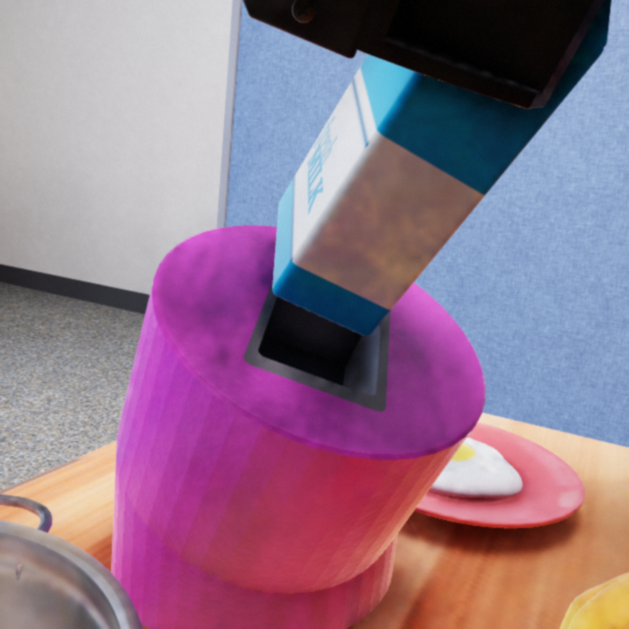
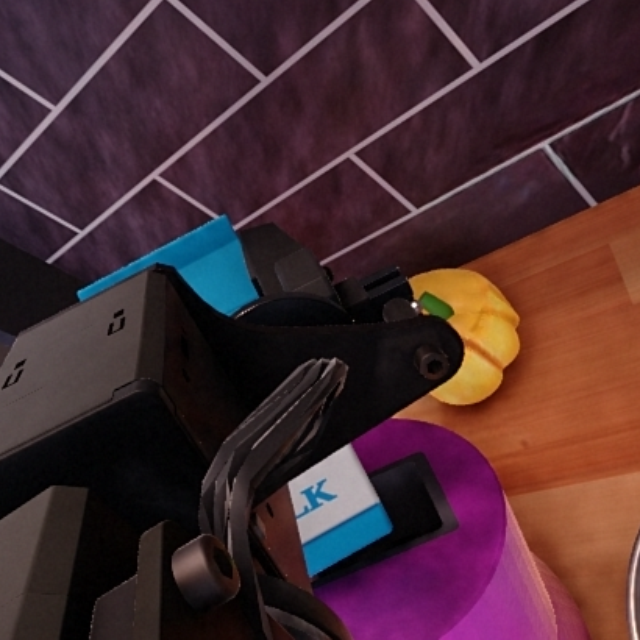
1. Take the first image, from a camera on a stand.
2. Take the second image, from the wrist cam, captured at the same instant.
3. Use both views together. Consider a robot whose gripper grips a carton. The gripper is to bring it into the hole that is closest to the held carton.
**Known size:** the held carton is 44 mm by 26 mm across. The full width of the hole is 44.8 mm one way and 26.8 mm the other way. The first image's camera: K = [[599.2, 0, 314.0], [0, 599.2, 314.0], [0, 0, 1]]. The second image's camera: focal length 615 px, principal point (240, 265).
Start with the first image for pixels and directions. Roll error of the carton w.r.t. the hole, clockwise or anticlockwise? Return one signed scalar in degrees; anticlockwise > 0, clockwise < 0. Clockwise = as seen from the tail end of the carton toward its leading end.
9.4
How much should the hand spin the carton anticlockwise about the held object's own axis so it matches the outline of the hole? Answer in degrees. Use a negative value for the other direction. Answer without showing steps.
-9.4
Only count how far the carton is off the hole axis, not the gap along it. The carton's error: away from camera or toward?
Away from the camera.
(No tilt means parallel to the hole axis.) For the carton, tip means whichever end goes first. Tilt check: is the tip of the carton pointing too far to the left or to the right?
left
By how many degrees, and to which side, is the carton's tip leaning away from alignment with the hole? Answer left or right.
10.7 degrees, left
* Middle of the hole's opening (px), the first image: (328, 318)
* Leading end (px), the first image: (318, 266)
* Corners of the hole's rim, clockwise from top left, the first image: (291, 256), (383, 291), (375, 397), (256, 354)
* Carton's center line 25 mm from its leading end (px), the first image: (373, 187)
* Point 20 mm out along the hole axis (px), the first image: (359, 249)
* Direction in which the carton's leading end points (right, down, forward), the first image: [-0.50, 0.69, 0.52]
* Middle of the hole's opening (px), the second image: (356, 521)
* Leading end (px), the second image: (312, 543)
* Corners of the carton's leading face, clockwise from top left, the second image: (238, 554), (365, 483), (396, 532), (249, 614)
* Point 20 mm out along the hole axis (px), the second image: (329, 473)
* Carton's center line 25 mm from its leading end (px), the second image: (272, 472)
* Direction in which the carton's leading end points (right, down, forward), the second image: [0.46, 0.87, 0.18]
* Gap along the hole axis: 5.0 mm
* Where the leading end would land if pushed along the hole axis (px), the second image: (319, 555)
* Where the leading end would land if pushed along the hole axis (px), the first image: (312, 282)
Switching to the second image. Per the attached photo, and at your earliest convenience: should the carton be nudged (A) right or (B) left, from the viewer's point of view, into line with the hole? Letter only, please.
A
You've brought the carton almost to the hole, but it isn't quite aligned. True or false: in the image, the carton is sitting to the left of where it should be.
True
